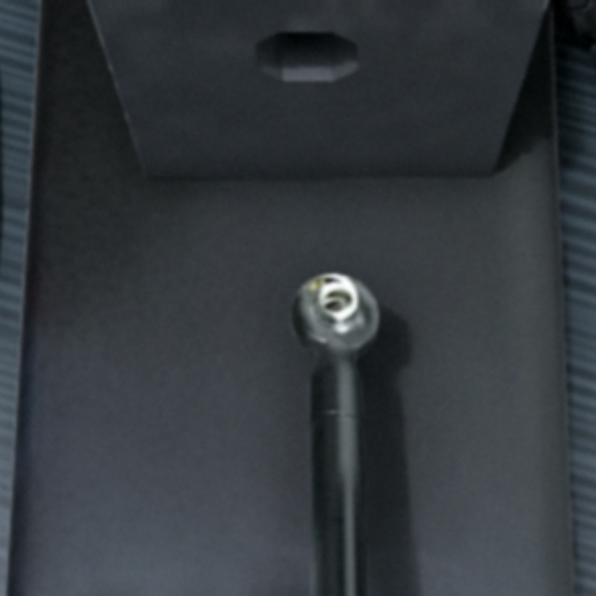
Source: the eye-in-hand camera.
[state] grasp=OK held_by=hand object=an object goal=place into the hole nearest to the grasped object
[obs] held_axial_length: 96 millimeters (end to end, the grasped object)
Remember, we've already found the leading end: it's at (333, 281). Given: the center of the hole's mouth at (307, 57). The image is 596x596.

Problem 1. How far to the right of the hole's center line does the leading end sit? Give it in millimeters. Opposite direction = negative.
2.2
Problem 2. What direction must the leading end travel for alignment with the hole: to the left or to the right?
left
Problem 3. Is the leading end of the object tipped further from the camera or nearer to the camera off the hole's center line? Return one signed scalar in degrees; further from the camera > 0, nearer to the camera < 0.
11
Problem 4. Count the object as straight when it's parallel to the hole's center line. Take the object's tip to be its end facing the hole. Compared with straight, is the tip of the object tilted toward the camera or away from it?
The tip is tilted 11° away from the camera.
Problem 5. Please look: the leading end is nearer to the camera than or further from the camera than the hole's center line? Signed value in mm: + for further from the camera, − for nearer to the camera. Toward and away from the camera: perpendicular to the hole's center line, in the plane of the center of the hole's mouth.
8.2
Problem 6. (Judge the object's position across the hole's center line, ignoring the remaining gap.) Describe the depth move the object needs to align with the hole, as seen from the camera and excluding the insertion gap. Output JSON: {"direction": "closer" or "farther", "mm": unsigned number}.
{"direction": "closer", "mm": 8.2}
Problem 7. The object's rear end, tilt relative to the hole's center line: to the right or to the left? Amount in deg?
0°
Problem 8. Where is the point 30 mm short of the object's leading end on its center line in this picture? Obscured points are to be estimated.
(339, 532)
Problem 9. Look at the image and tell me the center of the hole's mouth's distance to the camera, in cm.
12.3 cm
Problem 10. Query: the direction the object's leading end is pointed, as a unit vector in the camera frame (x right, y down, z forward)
[-0.04, -0.93, 0.36]
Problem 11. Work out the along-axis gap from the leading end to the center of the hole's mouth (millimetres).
22.1 mm
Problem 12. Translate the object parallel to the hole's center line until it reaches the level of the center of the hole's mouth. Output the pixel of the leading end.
(328, 101)
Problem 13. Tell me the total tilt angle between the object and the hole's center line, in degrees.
11°
